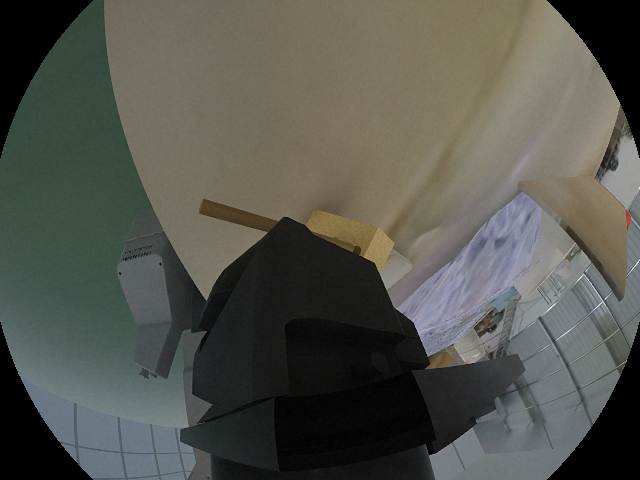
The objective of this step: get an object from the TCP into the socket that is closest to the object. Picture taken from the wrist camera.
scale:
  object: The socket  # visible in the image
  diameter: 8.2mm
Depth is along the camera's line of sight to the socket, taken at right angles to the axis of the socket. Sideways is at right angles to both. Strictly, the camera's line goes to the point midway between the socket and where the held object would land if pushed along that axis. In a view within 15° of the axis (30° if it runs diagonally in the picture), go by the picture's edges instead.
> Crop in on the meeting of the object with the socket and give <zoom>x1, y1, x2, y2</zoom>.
<zoom>310, 210, 410, 310</zoom>
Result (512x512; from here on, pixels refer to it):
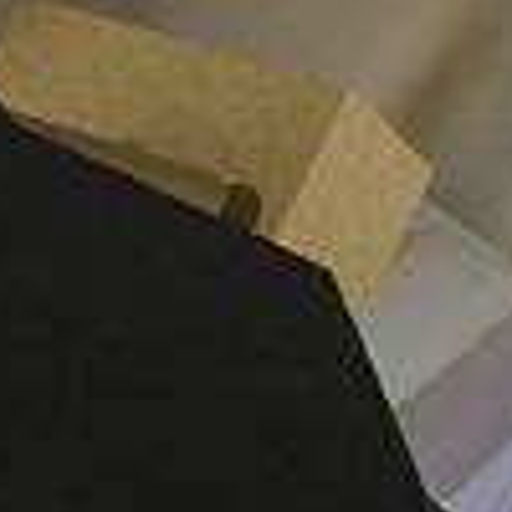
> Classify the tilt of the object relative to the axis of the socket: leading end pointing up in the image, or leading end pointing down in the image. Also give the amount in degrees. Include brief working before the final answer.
Leading end at (206, 197)
10 mm back along its center line: (153, 182)
If it were straight, that would be at (162, 168)
The difference has a component of 17.1 px down in the image
At about 8.08 px/mm, that's 17.1 / 8.08 = 2.1 mm
Its rear end leans asin(2.1 / 10) = 12° that way, so its leading end points up in the image
Answer: Up, 12°
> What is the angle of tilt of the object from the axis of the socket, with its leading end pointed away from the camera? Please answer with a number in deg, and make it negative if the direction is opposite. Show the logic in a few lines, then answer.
If it were straight, the object would be seen about 41° from end-on
It's seen about 43° from end-on
Its rear end leans 43 - 41 = 2° away from the camera, so its leading end points towards the camera
Answer: -2
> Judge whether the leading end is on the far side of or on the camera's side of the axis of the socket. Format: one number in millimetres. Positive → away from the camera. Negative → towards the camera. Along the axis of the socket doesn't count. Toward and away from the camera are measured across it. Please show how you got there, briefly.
Leading end at (206, 197), socket at (234, 211)
Gap along the axis ≈ 3.5 mm
Pushed straight in, it lands at (220, 207)
Its miss has a component of 14.0 px away from the camera
Scale that way ≈ 5.86 px/mm
Offset = 14.0 / 5.86 = 2.4 mm
Answer: 2.4
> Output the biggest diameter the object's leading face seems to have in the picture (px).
54 px
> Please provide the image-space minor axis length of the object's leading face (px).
39 px
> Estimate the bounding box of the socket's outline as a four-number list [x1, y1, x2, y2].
[208, 182, 261, 240]
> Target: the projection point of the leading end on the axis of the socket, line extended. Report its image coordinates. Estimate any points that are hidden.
(220, 201)
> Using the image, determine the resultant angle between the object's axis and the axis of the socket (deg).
12°
